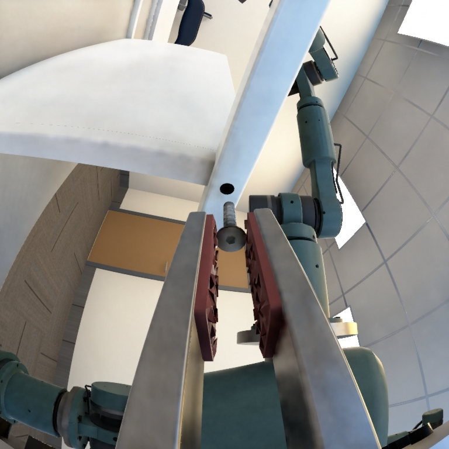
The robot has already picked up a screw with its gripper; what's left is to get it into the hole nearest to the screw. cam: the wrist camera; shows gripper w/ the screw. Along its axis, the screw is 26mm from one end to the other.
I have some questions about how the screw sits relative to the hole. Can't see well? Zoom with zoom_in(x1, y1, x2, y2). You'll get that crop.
zoom_in(160, 160, 290, 290)
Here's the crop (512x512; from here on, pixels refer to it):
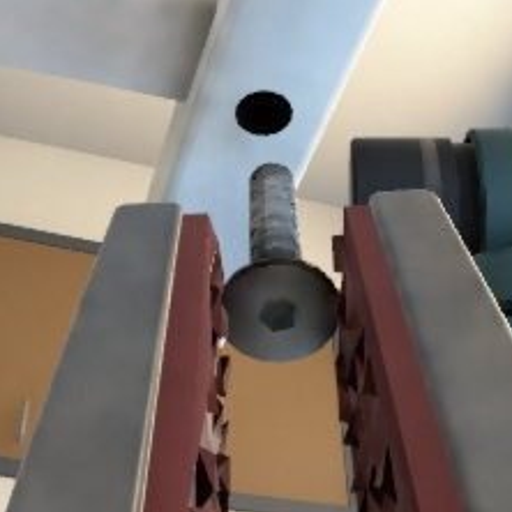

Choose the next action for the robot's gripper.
Tilt the screw's tail end 18° away from the camera, pivoting on its leading end. Move the screw 0.6 mm left and 3.3 mm toward the camera. Then guide it straight in.
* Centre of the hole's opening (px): [263, 113]
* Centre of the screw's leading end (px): [271, 180]
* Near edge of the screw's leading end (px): [270, 160]
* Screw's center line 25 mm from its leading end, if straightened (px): [279, 374]
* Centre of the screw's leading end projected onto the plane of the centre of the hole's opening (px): [269, 136]
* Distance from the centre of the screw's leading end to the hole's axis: 3.4 mm
